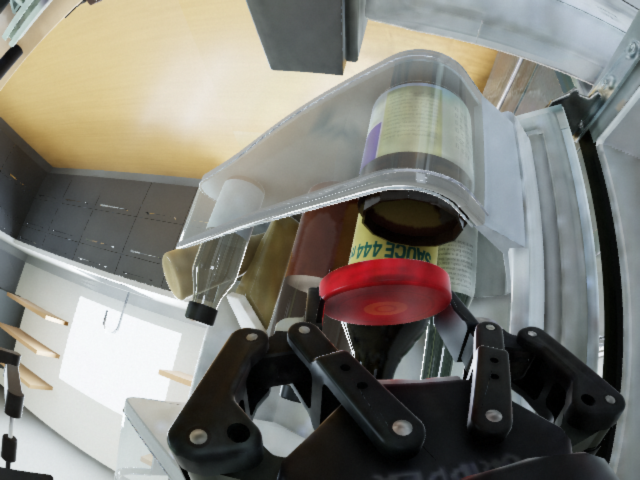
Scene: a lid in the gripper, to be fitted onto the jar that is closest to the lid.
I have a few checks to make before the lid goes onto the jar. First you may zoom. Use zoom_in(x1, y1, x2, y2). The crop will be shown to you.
zoom_in(280, 100, 520, 340)
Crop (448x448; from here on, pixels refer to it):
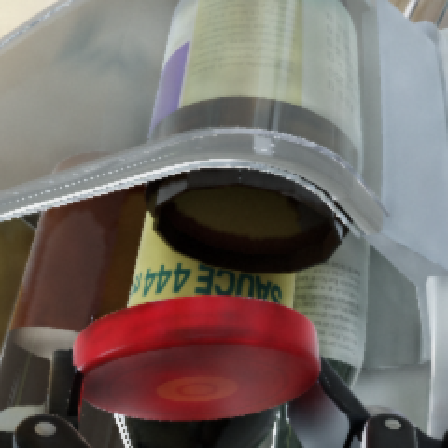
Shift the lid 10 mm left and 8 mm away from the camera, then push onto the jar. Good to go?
No. That move goes the wrong way. Swing the lid's back end 12° left and 6° away from the camera, pivoting on its leading end. Move the lid 10 mm right and 8 mm away from the camera. Then guide it straight on.
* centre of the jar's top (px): (245, 236)
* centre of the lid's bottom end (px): (195, 349)
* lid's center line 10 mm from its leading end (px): (197, 386)
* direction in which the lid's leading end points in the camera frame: [0.03, -0.86, 0.50]
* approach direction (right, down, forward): [0.21, -0.91, 0.36]
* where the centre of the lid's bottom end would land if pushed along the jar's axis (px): (214, 218)
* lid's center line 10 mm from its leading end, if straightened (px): (189, 386)
